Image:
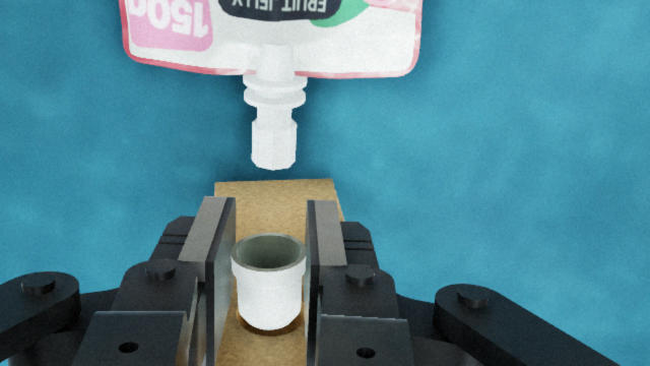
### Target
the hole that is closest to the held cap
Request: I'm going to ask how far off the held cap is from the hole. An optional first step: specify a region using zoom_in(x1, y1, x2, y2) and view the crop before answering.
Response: zoom_in(190, 196, 360, 366)
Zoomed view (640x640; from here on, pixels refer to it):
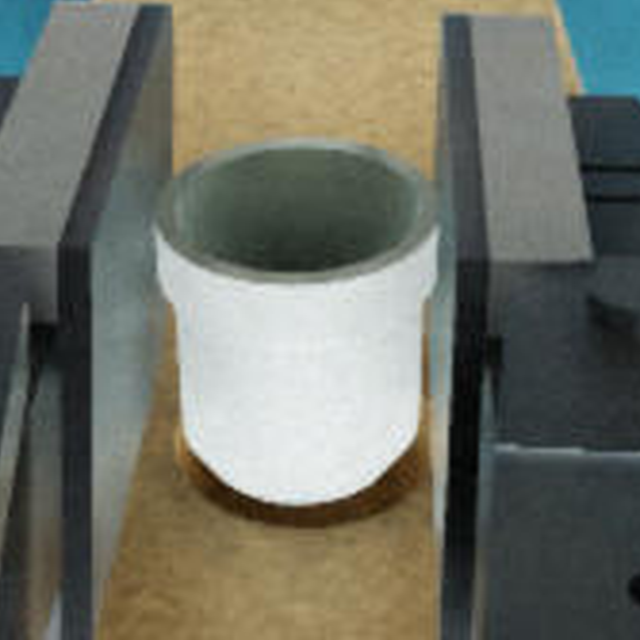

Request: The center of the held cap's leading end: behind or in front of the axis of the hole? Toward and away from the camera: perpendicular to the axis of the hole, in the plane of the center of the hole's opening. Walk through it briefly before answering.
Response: Leading end at (301, 443), hole at (308, 436)
Gap along the axis ≈ 1.4 mm
Pushed straight in, it lands at (301, 460)
Its miss has a component of 24.4 px toward the viewer
Scale that way ≈ 10.52 px/mm
Offset = 24.4 / 10.52 = 2.3 mm
Answer: in front

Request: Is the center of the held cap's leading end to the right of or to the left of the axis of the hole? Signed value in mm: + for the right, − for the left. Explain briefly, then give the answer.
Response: Leading end at (301, 443), hole at (308, 436)
Gap along the axis ≈ 1.4 mm
Pushed straight in, it lands at (301, 460)
Its miss has a component of 6.7 px to the left
Scale that way ≈ 16.18 px/mm
Offset = 6.7 / 16.18 = 0.4 mm
Answer: -0.4

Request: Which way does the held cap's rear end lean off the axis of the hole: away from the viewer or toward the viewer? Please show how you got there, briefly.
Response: If it were straight, the held cap would be seen about 50° from end-on
It's seen about 54° from end-on
Its rear end leans 54 - 50 = 4° away from the viewer, so its leading end points toward the viewer
Answer: away

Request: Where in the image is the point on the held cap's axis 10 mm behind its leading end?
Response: (300, 305)

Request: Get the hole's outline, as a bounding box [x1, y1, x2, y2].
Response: [174, 351, 441, 528]

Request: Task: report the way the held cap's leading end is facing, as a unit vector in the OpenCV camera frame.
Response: [-0.03, 0.90, 0.42]

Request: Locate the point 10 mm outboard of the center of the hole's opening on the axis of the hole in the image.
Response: (308, 306)

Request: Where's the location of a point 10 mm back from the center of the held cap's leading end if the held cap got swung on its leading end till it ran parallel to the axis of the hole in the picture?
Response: (301, 312)
